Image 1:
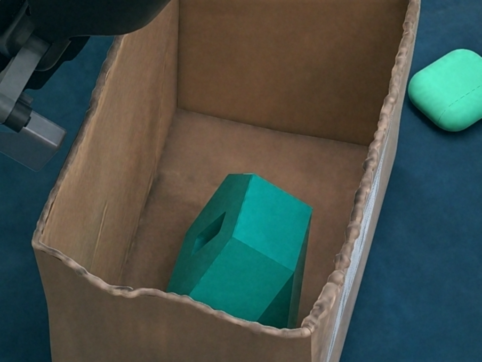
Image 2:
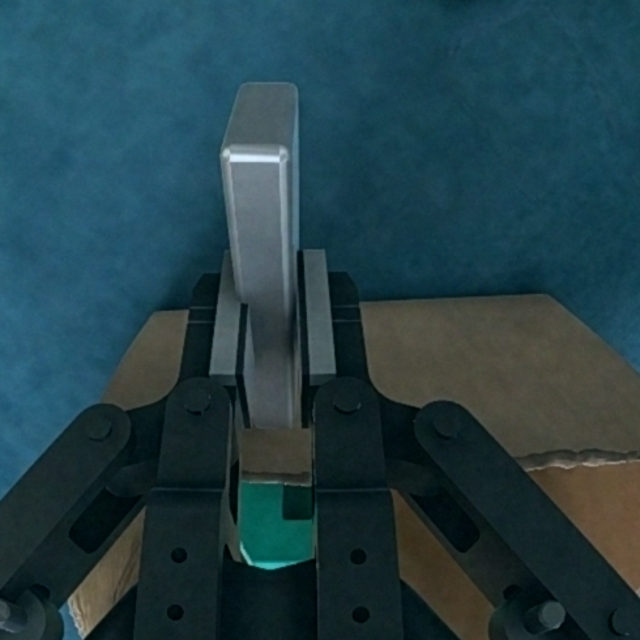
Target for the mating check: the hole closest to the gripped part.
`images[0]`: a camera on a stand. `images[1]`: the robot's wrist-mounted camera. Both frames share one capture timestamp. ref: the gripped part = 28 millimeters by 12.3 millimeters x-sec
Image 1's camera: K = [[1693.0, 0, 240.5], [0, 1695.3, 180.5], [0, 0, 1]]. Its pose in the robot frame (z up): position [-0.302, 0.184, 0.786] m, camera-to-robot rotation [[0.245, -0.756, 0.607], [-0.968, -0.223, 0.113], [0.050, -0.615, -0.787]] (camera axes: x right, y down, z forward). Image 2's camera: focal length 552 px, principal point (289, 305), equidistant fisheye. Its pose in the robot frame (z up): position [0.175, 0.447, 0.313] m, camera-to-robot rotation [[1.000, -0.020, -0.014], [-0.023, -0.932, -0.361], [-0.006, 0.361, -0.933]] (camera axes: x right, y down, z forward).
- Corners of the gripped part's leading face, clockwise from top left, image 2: (261, 354), (298, 355), (294, 431), (253, 429)
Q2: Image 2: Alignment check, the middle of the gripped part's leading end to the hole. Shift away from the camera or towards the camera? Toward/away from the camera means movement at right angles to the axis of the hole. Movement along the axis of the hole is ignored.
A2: Away
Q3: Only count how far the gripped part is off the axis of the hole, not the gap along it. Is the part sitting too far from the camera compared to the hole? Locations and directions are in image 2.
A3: No
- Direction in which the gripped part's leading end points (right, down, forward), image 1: [0.83, 0.49, 0.26]
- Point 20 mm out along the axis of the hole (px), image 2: (296, 471)
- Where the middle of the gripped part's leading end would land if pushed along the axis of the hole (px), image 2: (285, 494)
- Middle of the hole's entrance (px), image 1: (208, 234)
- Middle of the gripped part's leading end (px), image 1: (53, 152)
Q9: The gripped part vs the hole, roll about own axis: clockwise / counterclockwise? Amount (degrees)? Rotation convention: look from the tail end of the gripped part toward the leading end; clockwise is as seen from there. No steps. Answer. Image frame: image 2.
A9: 3 degrees clockwise
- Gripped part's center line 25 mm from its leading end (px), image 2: (274, 341)
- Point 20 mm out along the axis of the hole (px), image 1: (173, 214)
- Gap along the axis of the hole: 86.4 mm
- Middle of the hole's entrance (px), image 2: (297, 489)
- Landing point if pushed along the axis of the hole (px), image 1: (207, 240)
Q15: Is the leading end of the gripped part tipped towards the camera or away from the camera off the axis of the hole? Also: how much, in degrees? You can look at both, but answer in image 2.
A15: 0 degrees
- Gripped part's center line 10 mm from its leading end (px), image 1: (34, 141)
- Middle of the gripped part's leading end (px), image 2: (277, 391)
